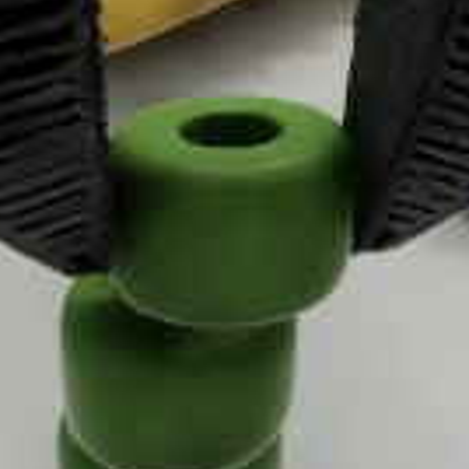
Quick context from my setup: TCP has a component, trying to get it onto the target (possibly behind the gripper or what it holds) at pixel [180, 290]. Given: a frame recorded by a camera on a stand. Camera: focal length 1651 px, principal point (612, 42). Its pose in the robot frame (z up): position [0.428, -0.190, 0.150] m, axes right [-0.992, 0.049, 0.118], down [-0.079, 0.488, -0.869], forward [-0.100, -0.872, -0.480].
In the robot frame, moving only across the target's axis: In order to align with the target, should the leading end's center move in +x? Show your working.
Move right ≈ -5.8 mm, along [-0.99, -0.16, 0.00]
Move away from the camera ≈ 3.2 mm, along [0.16, -0.99, 0.00]
x: -5.8 × -0.99 + 3.2 × 0.16 = 6.3 mm
=> Yes
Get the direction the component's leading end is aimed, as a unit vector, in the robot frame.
[-0.04, 0.20, -0.98]
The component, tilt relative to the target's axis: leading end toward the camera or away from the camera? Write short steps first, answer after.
If it were straight, the component would be seen about 52° from end-on
It's seen about 64° from end-on
Its upper end leans 64 - 52 = 12° away from the camera, so its leading end points toward the camera
=> Toward
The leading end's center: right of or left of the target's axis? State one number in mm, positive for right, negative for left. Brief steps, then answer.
Leading end at (230, 280), target at (180, 290)
Gap along the axis ≈ 3.6 mm
Pushed straight on, it lands at (230, 304)
Its miss has a component of 49.9 px right
Scale that way ≈ 8.65 px/mm
Offset = 49.9 / 8.65 = 5.8 mm
=> 5.8
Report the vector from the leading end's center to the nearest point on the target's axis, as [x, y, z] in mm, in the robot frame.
[6.2, -2.2, 0.0]
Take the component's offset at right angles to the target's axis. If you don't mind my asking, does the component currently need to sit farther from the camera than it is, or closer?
farther
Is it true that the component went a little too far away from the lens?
No
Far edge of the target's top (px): (181, 225)
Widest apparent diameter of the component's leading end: 231 px
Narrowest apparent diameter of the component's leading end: 99 px
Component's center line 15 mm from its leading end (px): (230, 162)
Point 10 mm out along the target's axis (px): (179, 221)
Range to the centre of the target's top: 20.6 cm
